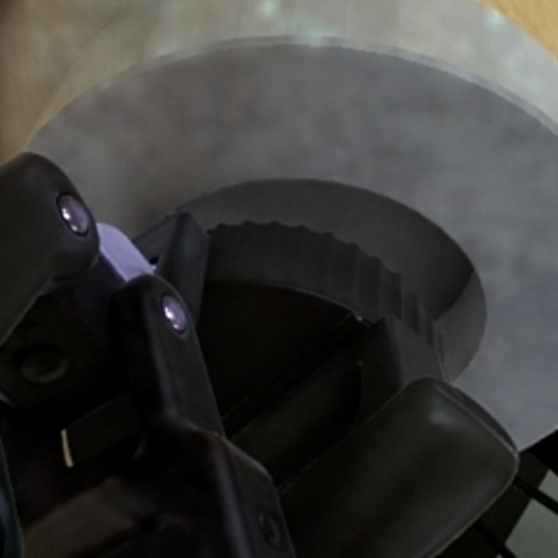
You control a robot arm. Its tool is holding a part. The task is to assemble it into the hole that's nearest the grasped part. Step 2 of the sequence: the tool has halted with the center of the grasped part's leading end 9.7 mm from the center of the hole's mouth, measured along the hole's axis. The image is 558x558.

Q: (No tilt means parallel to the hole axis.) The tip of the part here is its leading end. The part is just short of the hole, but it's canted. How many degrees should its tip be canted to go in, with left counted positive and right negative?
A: +2°

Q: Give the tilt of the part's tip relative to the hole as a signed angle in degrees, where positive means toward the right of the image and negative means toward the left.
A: +2°

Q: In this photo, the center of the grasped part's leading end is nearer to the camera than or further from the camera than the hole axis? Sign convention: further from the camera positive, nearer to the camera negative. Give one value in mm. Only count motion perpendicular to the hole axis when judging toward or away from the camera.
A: 8.1

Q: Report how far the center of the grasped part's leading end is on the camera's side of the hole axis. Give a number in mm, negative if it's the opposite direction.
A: -8.1

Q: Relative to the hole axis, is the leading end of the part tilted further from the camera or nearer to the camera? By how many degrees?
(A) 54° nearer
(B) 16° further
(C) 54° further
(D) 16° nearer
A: B

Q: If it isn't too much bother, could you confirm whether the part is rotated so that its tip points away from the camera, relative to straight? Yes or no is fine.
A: Yes
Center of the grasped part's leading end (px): [267, 380]
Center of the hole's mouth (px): [300, 318]
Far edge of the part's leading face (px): [251, 514]
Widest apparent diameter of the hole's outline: 361 px
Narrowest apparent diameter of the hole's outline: 245 px
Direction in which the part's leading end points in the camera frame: [0.16, -0.42, 0.89]
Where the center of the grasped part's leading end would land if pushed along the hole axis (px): [272, 342]
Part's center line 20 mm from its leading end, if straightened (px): [255, 470]
